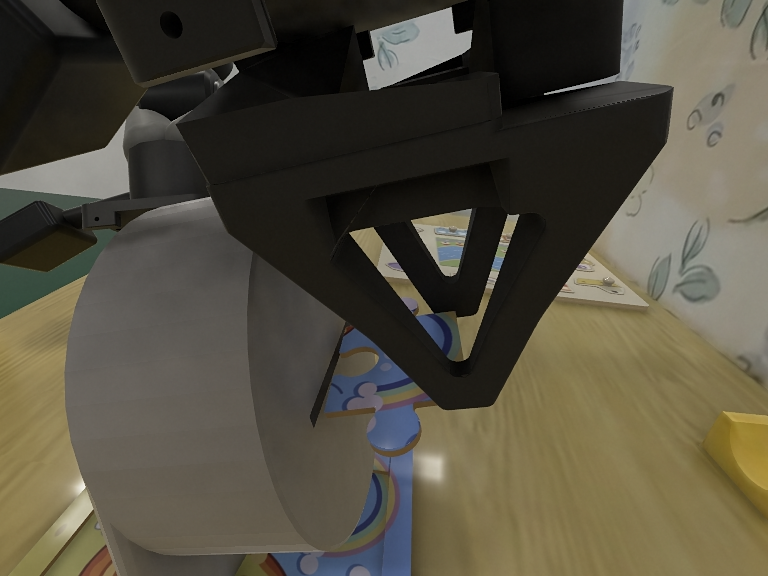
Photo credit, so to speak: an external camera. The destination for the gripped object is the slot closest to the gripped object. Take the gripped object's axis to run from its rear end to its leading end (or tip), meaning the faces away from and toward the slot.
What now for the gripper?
Turn the gripped object 6° clockwise, as seen from its rear end. Move the gripped object 6 mm toward the top of the picture and 11 mm away from the viewer. Then guide it straight in.
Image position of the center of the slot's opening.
(338, 349)
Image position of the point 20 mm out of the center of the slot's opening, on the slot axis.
(391, 342)
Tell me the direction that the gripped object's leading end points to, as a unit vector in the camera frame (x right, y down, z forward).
[-0.97, 0.17, 0.17]
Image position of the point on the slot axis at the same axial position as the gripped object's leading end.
(344, 348)
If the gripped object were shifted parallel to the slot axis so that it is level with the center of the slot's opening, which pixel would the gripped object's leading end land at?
(330, 367)
